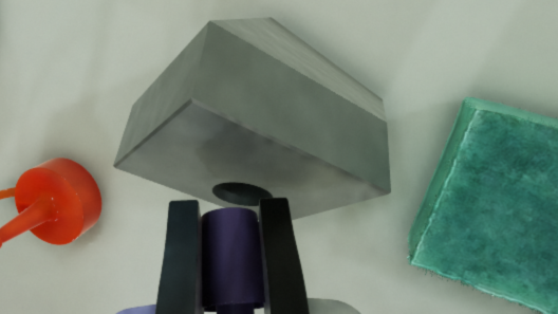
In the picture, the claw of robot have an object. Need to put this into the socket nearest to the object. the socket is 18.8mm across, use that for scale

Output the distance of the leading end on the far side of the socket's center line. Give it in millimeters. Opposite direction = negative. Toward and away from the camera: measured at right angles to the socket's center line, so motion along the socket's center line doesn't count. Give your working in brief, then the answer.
Leading end at (228, 216), socket at (242, 194)
Gap along the axis ≈ 10.2 mm
Pushed straight in, it lands at (234, 181)
Its miss has a component of 11.9 px toward the camera
Scale that way ≈ 1.26 px/mm
Offset = 11.9 / 1.26 = 9.4 mm
Answer: -9.4
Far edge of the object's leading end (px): (228, 224)
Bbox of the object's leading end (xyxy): [200, 206, 257, 224]
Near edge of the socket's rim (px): (244, 183)
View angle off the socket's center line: 69 degrees
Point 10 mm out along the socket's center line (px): (237, 227)
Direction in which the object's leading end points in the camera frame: [-0.06, -0.86, 0.50]
